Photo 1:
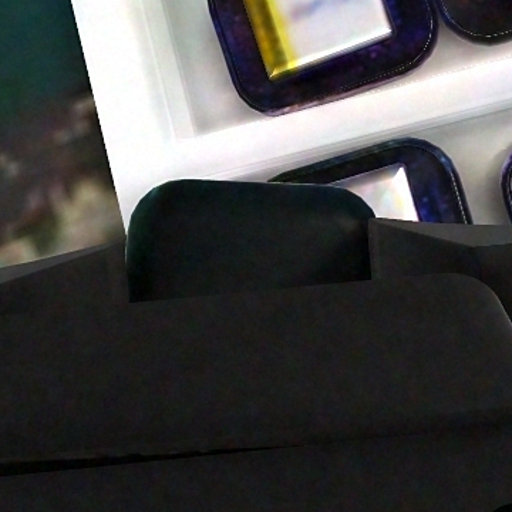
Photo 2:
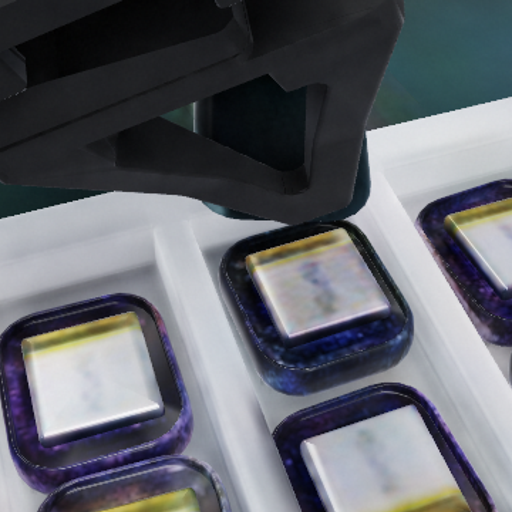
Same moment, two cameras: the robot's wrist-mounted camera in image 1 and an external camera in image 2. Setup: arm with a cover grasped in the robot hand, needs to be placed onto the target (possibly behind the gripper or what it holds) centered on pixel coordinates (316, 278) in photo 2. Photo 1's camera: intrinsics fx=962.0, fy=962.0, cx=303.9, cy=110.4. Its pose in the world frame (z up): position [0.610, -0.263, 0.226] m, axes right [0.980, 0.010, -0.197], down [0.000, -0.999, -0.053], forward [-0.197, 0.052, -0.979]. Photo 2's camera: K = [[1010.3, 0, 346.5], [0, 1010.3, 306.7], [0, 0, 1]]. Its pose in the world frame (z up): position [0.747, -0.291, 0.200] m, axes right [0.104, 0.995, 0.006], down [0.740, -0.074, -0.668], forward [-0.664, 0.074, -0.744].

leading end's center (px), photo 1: x=252, y=289
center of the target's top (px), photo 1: x=354, y=242
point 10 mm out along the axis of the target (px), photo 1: x=347, y=246
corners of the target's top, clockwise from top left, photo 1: x=272, y=199, x=403, y=161, x=440, y=286, x=306, y=322
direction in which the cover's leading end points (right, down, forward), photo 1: [-0.02, 0.15, 0.99]
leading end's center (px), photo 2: x=281, y=136
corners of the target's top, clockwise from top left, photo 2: x=243, y=253, x=344, y=224, x=393, y=304, x=285, y=337
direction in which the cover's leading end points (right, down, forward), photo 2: [-0.12, 0.50, 0.86]
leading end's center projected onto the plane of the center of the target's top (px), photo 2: x=286, y=239
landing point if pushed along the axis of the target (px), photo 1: x=290, y=269
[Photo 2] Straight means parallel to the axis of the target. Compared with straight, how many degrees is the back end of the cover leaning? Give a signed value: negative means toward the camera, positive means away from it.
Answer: -12°
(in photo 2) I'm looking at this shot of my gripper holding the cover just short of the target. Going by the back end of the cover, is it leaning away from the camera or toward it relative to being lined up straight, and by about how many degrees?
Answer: Toward the camera, 12°
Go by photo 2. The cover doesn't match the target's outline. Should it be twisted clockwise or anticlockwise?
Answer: anticlockwise
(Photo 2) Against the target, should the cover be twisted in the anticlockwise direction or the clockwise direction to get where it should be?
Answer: anticlockwise
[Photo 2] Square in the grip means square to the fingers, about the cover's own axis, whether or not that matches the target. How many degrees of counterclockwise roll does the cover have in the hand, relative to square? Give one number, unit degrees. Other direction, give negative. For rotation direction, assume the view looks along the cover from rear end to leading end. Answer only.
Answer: -8
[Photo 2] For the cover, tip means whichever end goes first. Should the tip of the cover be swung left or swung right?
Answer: It should be swung right.
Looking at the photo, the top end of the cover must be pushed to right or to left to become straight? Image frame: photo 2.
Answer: left
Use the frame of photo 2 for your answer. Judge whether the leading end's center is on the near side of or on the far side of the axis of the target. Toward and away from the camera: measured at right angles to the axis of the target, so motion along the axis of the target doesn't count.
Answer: far side
